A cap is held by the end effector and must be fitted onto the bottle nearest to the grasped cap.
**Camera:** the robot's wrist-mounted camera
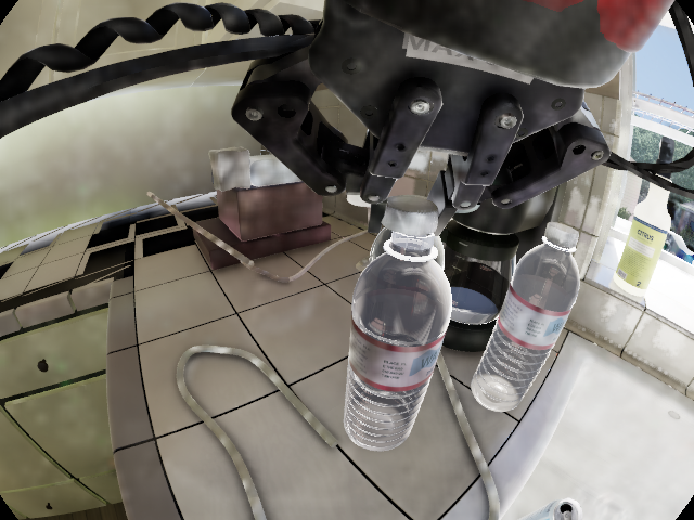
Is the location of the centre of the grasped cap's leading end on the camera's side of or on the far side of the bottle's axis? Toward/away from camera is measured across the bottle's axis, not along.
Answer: Camera's side

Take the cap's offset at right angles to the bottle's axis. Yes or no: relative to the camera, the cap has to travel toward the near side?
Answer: No

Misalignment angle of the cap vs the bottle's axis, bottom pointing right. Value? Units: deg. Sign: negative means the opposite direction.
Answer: 0

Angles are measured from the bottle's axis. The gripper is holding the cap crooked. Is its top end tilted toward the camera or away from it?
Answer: toward

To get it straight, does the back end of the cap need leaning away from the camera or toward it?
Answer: Away from the camera

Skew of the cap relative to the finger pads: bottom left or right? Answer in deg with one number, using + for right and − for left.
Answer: 0
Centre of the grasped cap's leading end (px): (408,223)
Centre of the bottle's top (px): (413,230)
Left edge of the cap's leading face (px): (380,219)
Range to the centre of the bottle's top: 16.3 cm
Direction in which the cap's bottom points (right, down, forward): [-0.03, 0.86, 0.50]
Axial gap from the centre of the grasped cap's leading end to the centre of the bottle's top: 6.2 mm
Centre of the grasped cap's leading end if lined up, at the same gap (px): (414,219)
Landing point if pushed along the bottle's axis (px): (407,234)
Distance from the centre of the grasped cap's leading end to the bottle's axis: 8.8 mm
